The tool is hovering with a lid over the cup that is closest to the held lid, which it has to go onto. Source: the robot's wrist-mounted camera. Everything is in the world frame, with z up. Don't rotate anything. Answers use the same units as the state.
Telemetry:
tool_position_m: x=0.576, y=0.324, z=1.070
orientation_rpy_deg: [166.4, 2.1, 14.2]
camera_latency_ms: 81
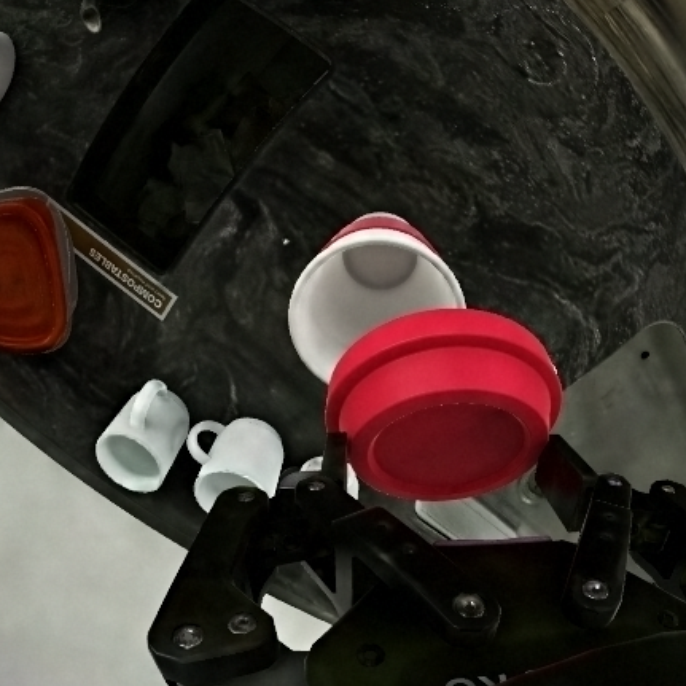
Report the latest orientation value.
[166.4, 2.1, 14.2]
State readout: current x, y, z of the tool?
x=0.576, y=0.324, z=1.070
